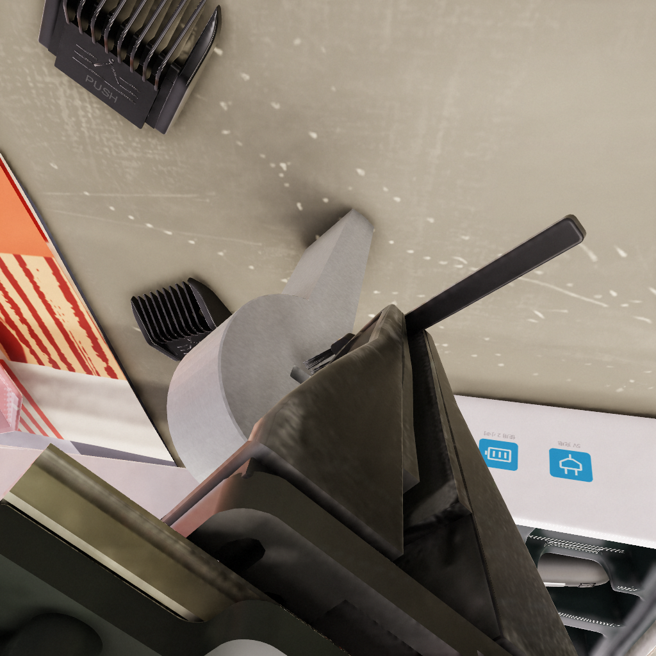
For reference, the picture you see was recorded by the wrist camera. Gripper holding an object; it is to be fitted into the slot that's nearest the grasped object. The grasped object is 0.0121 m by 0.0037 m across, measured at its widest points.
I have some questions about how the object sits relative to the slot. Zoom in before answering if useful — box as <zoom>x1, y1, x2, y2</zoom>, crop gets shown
<zoom>270, 330, 370, 430</zoom>
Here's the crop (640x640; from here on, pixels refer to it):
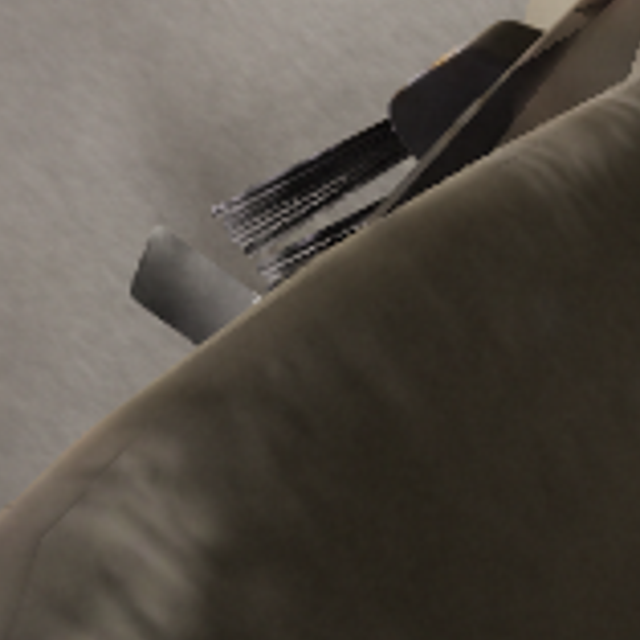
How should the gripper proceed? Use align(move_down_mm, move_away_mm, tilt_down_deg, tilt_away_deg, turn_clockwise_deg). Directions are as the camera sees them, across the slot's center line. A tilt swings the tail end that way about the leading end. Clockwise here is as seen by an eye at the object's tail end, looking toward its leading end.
align(-0.2, -0.2, 0, 0, -24)
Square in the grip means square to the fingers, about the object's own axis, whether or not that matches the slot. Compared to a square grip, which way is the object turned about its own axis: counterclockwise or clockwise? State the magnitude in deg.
17° clockwise
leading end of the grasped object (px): (295, 316)
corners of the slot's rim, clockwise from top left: (154, 220), (370, 375), (347, 452), (126, 297)
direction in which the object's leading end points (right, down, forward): [-0.61, 0.41, 0.67]
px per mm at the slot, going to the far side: 16.3
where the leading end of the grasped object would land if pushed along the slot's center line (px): (256, 338)
